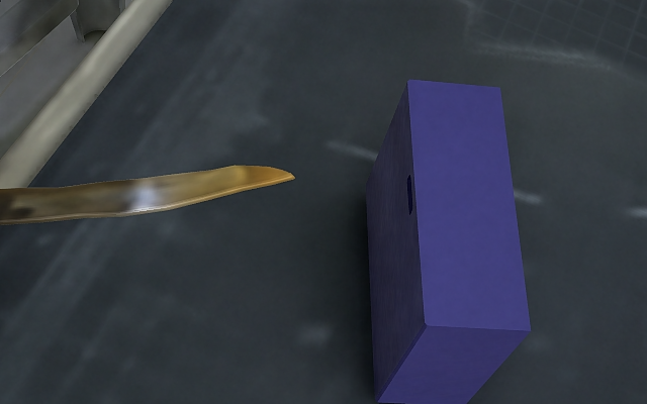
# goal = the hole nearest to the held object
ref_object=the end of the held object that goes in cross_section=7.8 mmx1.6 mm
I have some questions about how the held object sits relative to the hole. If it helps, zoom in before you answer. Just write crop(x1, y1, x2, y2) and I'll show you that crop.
crop(130, 44, 490, 404)
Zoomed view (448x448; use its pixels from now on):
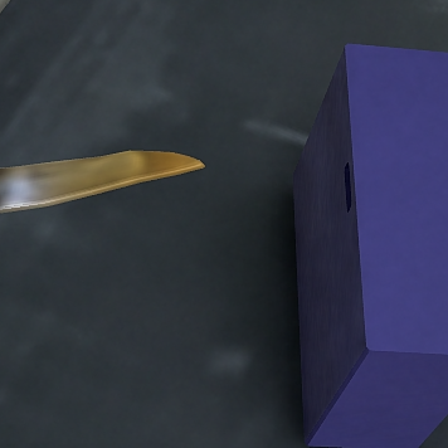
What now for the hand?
Swing the held object's tail end 8° toward the top of the picture and 7° nearer to the camera, pivoting on its leading end. Turn it 21° clockwise, as seen from its tail end. Move the held object 2 mm toward the bottom of the picture and 8 mm further from the camera. Then slide it straight in.
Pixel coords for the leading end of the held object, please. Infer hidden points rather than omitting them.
(204, 162)
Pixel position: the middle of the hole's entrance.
(348, 186)
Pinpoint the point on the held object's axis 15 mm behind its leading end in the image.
(118, 168)
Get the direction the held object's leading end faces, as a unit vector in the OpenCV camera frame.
[1.00, -0.07, 0.04]
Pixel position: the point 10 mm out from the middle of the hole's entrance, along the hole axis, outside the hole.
(294, 182)
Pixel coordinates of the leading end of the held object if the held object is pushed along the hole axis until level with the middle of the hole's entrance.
(360, 174)
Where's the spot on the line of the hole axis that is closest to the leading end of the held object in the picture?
(198, 175)
